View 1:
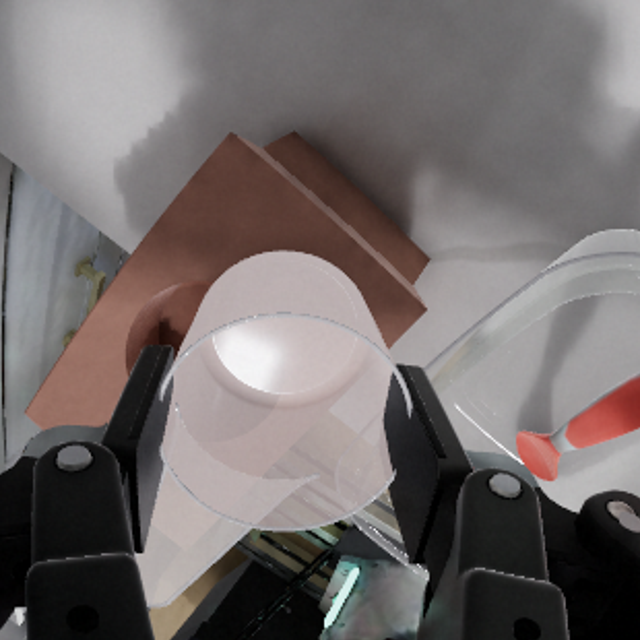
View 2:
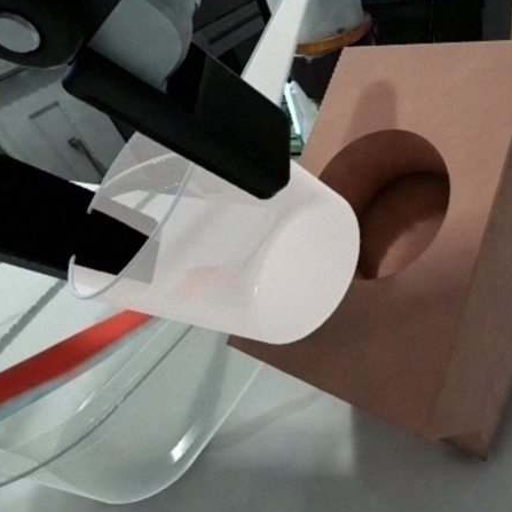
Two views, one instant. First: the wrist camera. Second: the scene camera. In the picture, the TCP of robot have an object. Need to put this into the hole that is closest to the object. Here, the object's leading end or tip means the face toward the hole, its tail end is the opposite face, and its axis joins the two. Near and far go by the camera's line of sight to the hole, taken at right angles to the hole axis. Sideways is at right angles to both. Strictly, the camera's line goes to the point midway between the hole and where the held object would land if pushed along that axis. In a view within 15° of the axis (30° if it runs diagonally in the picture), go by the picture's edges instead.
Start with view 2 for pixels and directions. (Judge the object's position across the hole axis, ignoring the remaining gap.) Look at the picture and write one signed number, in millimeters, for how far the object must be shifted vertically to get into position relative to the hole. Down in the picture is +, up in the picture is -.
-26.1 mm
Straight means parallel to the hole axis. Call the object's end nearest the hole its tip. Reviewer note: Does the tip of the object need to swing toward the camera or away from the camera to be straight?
The tip needs to swing 13° away from the camera.
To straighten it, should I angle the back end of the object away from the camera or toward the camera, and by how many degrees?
Toward the camera, 13 degrees
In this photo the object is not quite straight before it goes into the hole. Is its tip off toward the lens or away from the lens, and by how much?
Toward the lens, 13°
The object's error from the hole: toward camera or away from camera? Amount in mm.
Away from camera, 4.1 mm.
